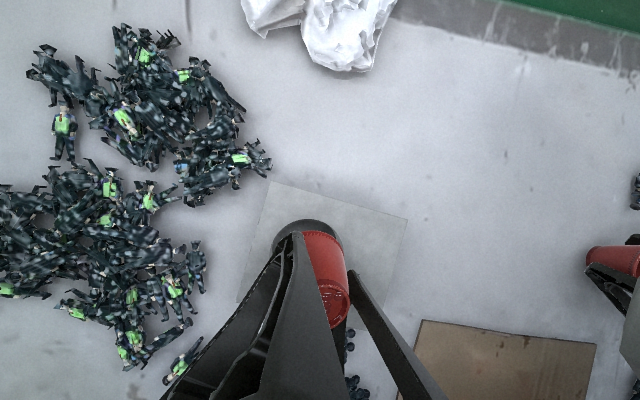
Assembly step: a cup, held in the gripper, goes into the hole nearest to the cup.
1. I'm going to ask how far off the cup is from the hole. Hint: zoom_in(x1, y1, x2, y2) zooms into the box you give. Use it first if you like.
zoom_in(220, 200, 370, 350)
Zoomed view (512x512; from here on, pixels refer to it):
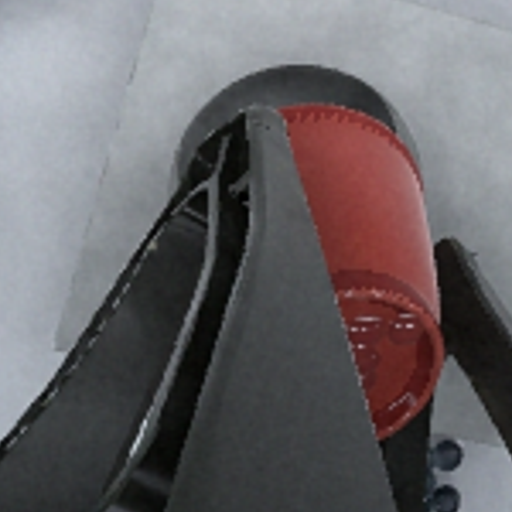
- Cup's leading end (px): [301, 215]
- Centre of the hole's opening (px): [298, 191]
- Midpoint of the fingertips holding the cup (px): [338, 201]
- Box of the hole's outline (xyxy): [168, 64, 423, 317]
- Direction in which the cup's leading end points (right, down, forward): [-0.21, -0.34, 0.92]
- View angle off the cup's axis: 37°
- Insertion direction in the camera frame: [-0.12, -0.03, 0.99]
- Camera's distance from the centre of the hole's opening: 13.6 cm
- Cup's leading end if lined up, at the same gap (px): [302, 210]
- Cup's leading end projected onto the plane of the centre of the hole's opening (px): [296, 196]
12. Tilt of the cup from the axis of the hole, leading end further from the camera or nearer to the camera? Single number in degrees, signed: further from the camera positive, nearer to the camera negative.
-19
